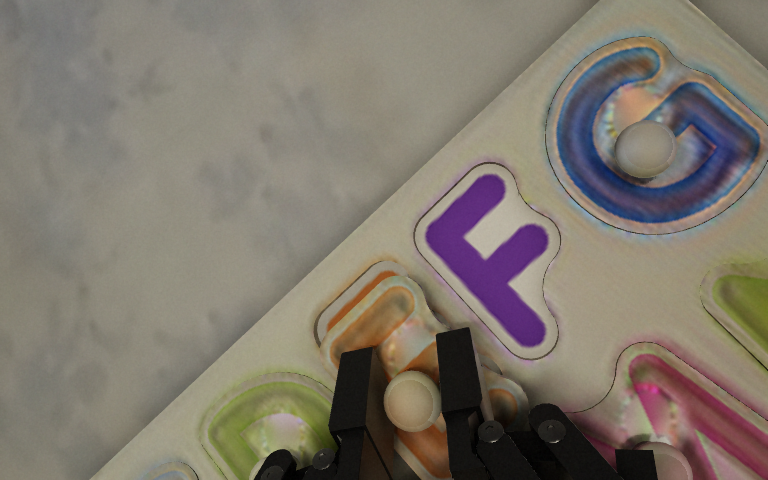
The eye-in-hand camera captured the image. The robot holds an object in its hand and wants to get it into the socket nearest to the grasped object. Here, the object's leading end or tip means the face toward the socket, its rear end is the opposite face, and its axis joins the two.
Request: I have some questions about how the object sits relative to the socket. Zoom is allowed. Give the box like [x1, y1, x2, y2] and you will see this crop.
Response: [280, 110, 650, 480]
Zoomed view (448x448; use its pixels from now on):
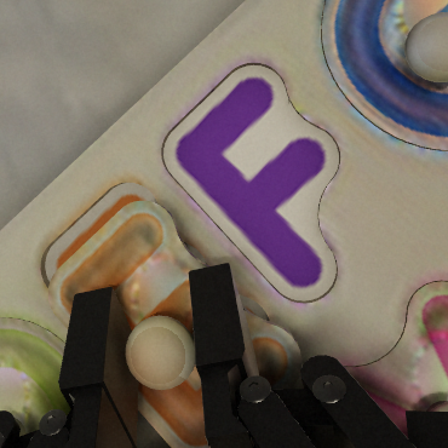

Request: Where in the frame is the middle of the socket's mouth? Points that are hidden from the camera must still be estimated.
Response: (150, 297)

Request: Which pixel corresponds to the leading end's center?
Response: (171, 323)

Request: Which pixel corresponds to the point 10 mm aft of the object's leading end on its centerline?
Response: (162, 331)

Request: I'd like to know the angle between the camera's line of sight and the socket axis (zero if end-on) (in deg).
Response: 14°

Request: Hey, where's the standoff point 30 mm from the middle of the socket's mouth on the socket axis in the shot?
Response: (117, 326)

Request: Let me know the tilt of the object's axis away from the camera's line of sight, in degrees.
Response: 12°

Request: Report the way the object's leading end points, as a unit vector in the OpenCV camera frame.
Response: [0.22, 0.11, 0.97]

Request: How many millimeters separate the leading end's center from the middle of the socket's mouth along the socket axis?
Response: Hard to tell from nearly end-on: about 0 to 15 mm. A look from the side would settle it.

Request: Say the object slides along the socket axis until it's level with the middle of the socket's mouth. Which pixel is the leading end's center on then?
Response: (177, 315)

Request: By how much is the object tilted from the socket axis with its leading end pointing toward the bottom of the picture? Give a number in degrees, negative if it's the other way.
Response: 3

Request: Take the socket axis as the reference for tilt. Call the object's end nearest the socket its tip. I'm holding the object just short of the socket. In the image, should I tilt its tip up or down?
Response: Up

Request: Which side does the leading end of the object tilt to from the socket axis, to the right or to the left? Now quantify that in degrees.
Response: 0°

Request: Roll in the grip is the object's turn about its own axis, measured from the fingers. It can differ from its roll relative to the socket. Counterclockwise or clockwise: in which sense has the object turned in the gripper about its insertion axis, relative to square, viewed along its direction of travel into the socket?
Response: Counterclockwise

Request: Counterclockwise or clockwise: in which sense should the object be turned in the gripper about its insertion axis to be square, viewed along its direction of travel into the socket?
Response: Clockwise

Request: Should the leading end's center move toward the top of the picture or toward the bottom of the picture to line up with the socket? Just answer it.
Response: Up

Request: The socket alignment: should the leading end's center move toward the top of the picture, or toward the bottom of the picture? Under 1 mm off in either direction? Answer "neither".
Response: Up
